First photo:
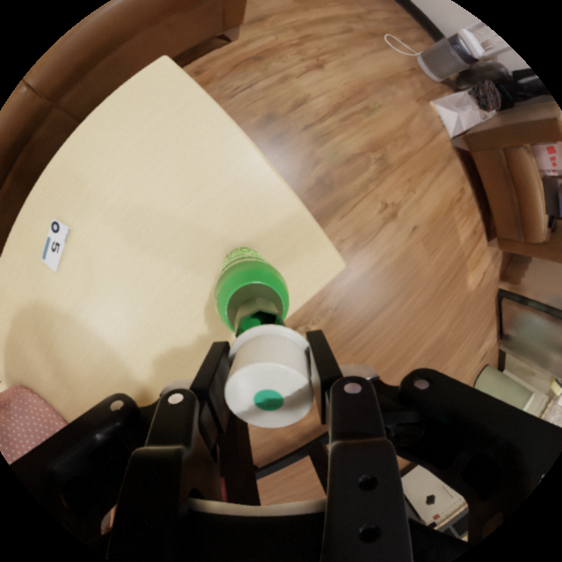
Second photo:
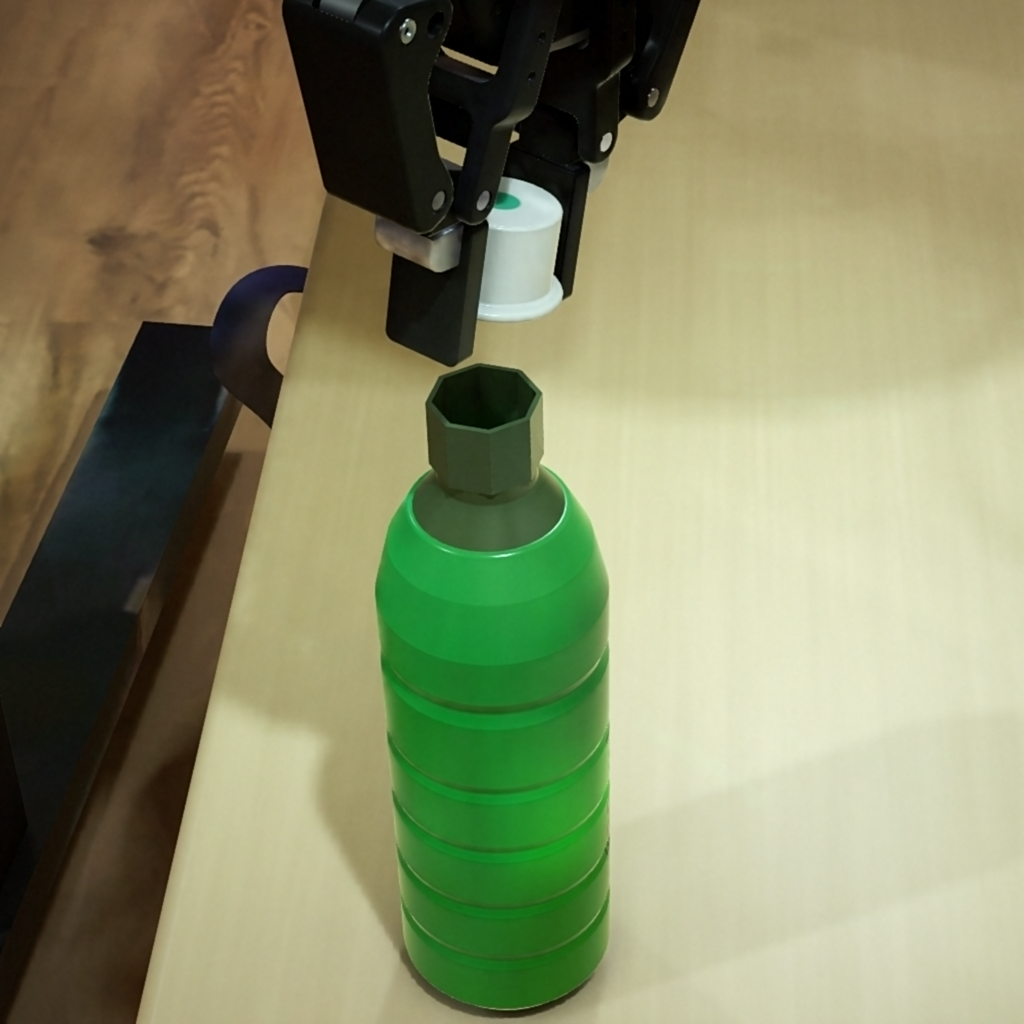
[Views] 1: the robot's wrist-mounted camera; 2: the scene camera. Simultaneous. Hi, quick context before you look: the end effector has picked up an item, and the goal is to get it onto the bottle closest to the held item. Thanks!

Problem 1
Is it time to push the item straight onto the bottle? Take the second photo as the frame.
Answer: Not yet. Swing the item's back end 9.2° left and 8.4° towards the camera, pivoting on its leading end. Move the item 1.9 mm left and 1.5 mm away from the camera. Then slide it straight on.
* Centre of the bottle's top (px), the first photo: (261, 332)
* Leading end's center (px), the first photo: (271, 362)
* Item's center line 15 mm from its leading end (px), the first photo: (269, 385)
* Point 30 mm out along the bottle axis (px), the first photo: (270, 362)
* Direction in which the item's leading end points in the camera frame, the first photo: [0.01, -0.22, 0.98]
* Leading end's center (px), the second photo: (487, 289)
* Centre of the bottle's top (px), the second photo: (483, 397)
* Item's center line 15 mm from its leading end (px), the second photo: (495, 232)
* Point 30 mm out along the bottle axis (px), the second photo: (480, 298)
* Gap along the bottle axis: 33.8 mm
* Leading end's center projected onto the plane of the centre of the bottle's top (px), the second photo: (491, 401)
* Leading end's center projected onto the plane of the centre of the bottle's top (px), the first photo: (261, 329)
